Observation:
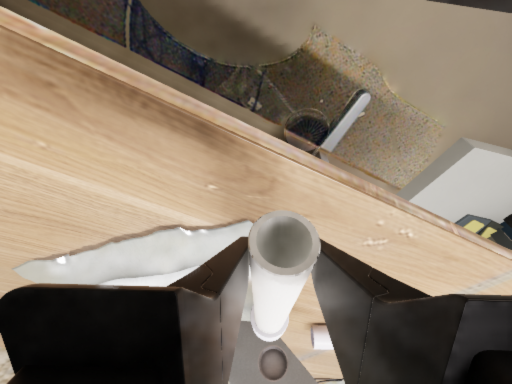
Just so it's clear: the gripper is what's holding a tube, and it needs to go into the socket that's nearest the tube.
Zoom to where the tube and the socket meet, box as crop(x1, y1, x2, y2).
crop(150, 164, 370, 384)
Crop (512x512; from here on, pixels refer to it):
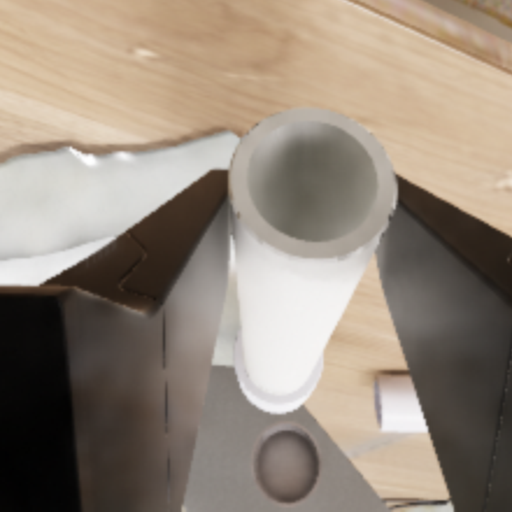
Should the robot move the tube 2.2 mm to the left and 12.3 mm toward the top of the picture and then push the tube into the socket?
Not yet. That move goes the wrong way. Swing the tube's tail end 5° to the left and 11° toward the top of the picture, pivoting on its leading end. Shift the tube 2.2 mm to the left and 12.3 mm toward the bottom of the picture. Then slide it straight in.
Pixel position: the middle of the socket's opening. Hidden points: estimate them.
[286, 462]
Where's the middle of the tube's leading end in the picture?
[276, 365]
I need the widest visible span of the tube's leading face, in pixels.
91
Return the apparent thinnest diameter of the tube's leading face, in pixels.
80
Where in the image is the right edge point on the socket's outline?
[319, 461]
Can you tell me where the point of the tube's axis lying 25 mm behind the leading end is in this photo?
[278, 355]
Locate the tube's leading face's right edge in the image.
[317, 364]
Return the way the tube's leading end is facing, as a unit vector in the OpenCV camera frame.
[0.02, 0.60, 0.80]
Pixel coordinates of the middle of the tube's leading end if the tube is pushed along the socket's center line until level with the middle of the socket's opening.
[289, 434]
